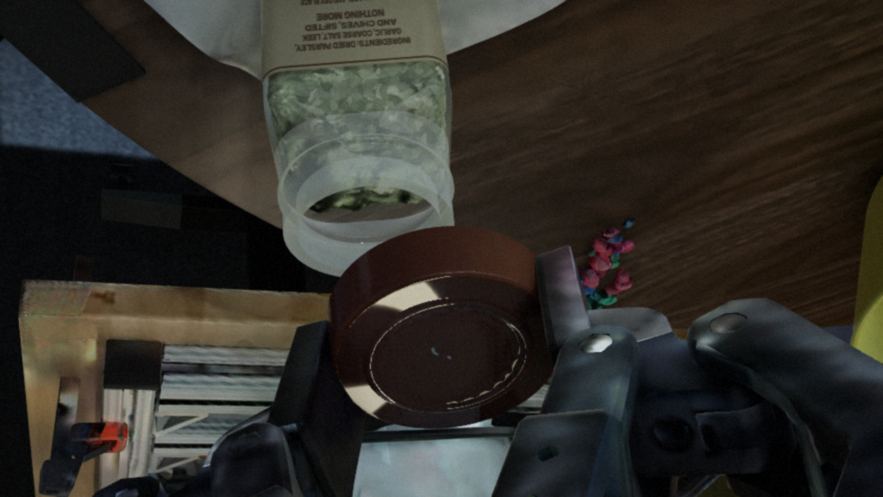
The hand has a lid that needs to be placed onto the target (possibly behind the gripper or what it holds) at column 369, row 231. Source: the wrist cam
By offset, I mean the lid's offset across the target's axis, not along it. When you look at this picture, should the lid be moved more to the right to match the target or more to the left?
left
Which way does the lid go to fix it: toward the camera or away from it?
Away from the camera, 10.0 mm.
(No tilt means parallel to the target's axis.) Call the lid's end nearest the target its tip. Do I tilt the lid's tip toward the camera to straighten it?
Yes.
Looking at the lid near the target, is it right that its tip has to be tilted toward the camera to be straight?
Yes
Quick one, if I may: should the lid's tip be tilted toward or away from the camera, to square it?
Toward
